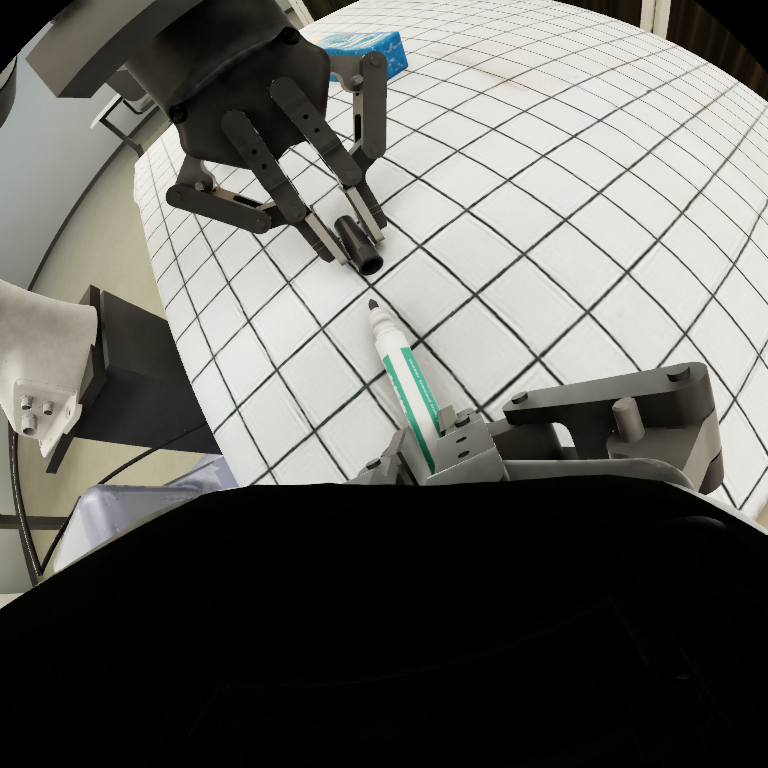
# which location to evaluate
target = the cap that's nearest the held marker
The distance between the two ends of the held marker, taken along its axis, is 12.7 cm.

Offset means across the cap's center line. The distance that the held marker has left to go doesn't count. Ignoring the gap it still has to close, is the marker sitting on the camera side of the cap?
Yes
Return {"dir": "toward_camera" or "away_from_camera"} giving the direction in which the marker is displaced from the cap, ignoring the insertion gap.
{"dir": "toward_camera"}
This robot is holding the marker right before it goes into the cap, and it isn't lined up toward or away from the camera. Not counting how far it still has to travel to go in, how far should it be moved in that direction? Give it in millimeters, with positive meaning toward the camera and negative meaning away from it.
-6.0 mm
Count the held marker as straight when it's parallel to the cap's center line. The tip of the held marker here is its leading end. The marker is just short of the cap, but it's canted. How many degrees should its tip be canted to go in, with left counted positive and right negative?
+4°
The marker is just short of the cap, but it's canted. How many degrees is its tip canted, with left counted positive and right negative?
-4°
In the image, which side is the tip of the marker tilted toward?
Right
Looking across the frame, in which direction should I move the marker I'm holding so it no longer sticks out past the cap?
To the right.
